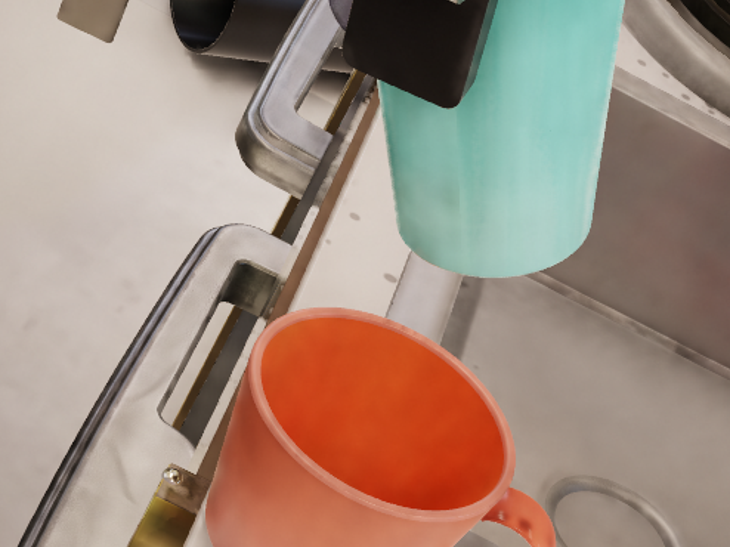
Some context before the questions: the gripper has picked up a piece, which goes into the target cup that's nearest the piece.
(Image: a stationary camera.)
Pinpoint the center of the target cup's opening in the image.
[386, 407]
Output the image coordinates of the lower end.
[493, 222]
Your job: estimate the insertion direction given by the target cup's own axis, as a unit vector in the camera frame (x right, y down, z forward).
[-0.42, 0.69, 0.59]
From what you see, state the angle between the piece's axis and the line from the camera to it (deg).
55 degrees
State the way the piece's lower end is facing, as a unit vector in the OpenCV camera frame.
[0.02, 0.77, 0.64]
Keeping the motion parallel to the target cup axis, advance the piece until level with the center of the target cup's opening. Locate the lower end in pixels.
[391, 391]
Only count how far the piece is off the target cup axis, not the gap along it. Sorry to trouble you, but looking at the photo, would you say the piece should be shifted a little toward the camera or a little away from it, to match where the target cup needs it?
toward
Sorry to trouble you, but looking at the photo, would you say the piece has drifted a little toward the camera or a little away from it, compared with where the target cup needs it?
away
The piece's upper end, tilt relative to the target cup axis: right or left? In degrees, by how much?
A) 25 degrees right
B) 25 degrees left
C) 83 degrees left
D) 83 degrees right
B
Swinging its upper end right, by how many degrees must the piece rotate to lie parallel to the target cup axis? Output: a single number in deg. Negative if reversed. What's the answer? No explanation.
+25
